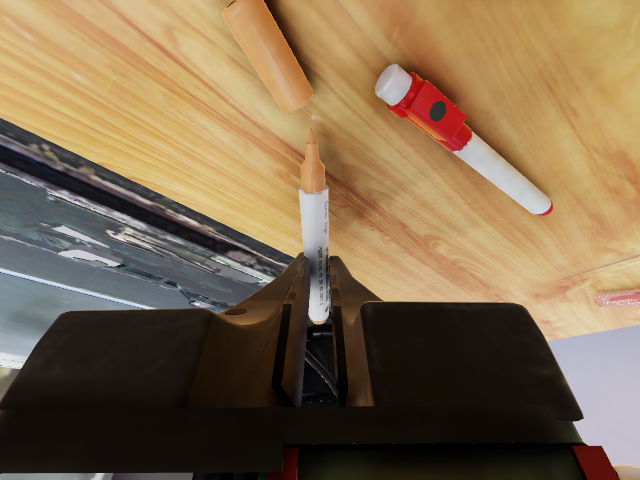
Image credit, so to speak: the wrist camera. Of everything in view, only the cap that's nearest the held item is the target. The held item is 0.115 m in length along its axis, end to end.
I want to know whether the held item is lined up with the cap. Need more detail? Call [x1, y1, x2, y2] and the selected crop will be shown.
[220, 10, 390, 180]
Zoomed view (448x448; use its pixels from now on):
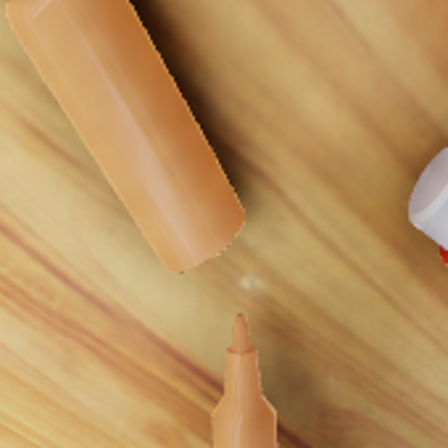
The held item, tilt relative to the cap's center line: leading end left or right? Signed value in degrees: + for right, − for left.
30
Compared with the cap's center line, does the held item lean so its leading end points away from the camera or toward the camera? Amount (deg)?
9 degrees away
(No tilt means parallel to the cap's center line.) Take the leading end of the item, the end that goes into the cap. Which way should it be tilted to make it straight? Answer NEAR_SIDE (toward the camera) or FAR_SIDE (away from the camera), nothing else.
NEAR_SIDE
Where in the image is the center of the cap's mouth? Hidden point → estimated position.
[205, 242]
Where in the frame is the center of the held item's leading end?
[239, 314]
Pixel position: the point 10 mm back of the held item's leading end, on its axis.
[242, 382]
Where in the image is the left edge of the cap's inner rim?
[172, 266]
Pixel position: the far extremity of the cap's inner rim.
[197, 229]
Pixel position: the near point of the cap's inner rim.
[214, 256]
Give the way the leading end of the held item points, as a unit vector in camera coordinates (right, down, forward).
[-0.02, -0.79, -0.61]
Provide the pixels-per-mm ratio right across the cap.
7.7
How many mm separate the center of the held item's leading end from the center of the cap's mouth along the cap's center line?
10.8 mm
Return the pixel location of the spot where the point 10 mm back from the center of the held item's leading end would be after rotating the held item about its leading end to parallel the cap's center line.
[272, 367]
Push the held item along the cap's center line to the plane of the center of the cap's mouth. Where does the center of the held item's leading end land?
[199, 247]
